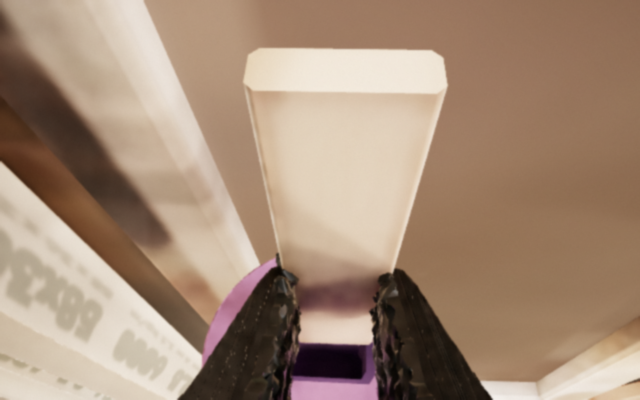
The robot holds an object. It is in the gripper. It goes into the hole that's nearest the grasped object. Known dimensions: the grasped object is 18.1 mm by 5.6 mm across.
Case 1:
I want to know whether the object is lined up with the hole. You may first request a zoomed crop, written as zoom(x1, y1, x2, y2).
zoom(210, 150, 460, 400)
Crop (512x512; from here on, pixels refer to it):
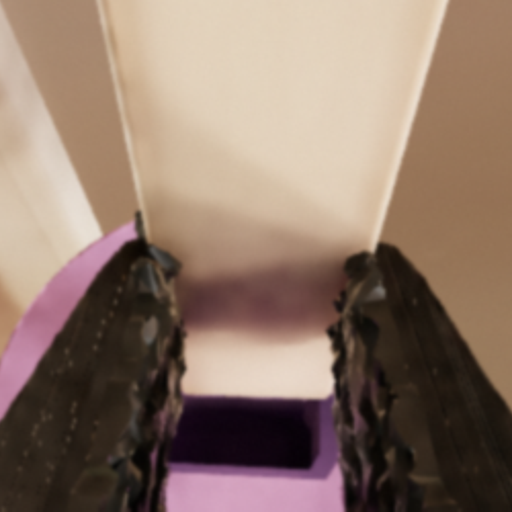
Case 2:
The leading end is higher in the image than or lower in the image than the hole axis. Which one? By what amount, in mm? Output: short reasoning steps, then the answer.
Leading end at (255,372), hole at (224,417)
Gap along the axis ≈ 11.2 mm
Pushed straight in, it lands at (256,398)
Its miss has a component of 18.8 px toward the top of the picture
Scale that way ≈ 8.07 px/mm
Offset = 18.8 / 8.07 = 2.3 mm
=> 2.3 mm higher
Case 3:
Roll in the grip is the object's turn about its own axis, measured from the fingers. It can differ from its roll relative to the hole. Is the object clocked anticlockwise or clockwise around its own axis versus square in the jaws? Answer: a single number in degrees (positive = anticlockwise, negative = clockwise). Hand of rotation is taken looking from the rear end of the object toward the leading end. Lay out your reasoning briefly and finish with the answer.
Across its leading end, its midline runs from (178,369) to (333,374)
Square in the fingers, that would run from (178,370) to (333,373)
So it's rolled about 1° clockwise
=> -1
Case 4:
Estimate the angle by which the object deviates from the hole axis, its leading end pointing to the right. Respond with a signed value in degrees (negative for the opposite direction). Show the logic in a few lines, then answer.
Leading end at (255,372)
50 mm back along its center line: (263,167)
If it were straight, that would be at (252,167)
The difference has a component of 11.1 px to the right
At about 13.92 px/mm, that's 11.1 / 13.92 = 0.8 mm
Its rear end leans asin(0.8 / 50) = 1° that way, so its leading end points to the left
=> -1
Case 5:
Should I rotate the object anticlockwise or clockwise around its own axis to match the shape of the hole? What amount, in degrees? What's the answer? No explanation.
1° clockwise
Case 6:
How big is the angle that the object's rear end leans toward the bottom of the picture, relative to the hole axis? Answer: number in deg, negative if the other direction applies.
0
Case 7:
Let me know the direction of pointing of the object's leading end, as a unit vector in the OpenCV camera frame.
[0.02, 0.54, 0.84]
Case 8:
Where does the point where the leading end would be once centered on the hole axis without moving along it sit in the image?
(221,392)
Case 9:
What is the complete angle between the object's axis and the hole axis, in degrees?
1
